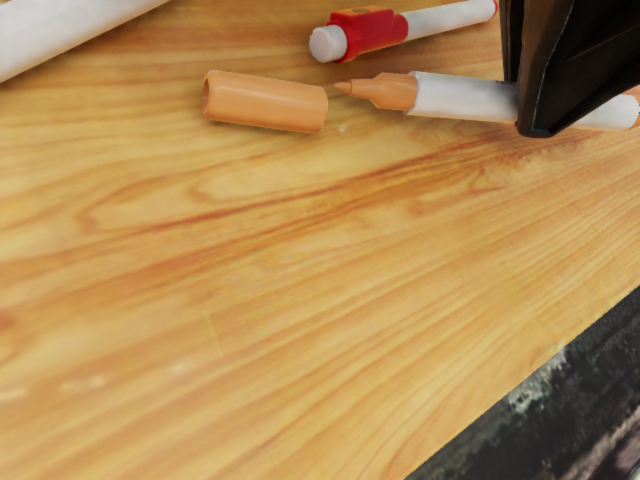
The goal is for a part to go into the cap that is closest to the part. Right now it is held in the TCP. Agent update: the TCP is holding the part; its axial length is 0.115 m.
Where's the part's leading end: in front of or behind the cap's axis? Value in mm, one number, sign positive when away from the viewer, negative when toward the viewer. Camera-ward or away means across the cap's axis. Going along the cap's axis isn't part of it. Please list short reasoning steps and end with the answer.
Leading end at (333, 85), cap at (318, 110)
Gap along the axis ≈ 5.5 mm
Pushed straight in, it lands at (316, 82)
Its miss has a component of 6.4 px away from the viewer
Scale that way ≈ 1.47 px/mm
Offset = 6.4 / 1.47 = 4.4 mm
So: 4.4
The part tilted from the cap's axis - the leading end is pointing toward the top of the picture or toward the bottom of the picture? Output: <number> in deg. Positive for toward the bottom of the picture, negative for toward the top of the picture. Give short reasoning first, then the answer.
Leading end at (333, 85)
50 mm back along its center line: (481, 100)
If it were straight, that would be at (465, 109)
The difference has a component of 10.9 px toward the top of the picture
At about 3.24 px/mm, that's 10.9 / 3.24 = 3.4 mm
Its rear end leans asin(3.4 / 50) = 4° that way, so its leading end points toward the bottom of the picture
So: 4
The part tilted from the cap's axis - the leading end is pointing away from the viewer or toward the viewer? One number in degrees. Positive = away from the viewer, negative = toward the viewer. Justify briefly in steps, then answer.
Leading end at (333, 85)
50 mm back along its center line: (481, 100)
If it were straight, that would be at (465, 109)
The difference has a component of 14.1 px toward the viewer
At about 2.14 px/mm, that's 14.1 / 2.14 = 6.6 mm
Its rear end leans asin(6.6 / 50) = 8° that way, so its leading end points away from the viewer
So: 8
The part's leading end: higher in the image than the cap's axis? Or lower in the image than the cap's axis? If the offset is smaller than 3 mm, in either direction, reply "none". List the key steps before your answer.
Leading end at (333, 85), cap at (318, 110)
Gap along the axis ≈ 5.5 mm
Pushed straight in, it lands at (316, 82)
Its miss has a component of 27.2 px toward the top of the picture
Scale that way ≈ 3.74 px/mm
Offset = 27.2 / 3.74 = 7.3 mm
So: higher
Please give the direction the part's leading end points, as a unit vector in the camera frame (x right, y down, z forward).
[-0.95, 0.01, -0.30]
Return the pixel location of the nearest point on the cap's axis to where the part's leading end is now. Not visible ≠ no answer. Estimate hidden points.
(335, 113)
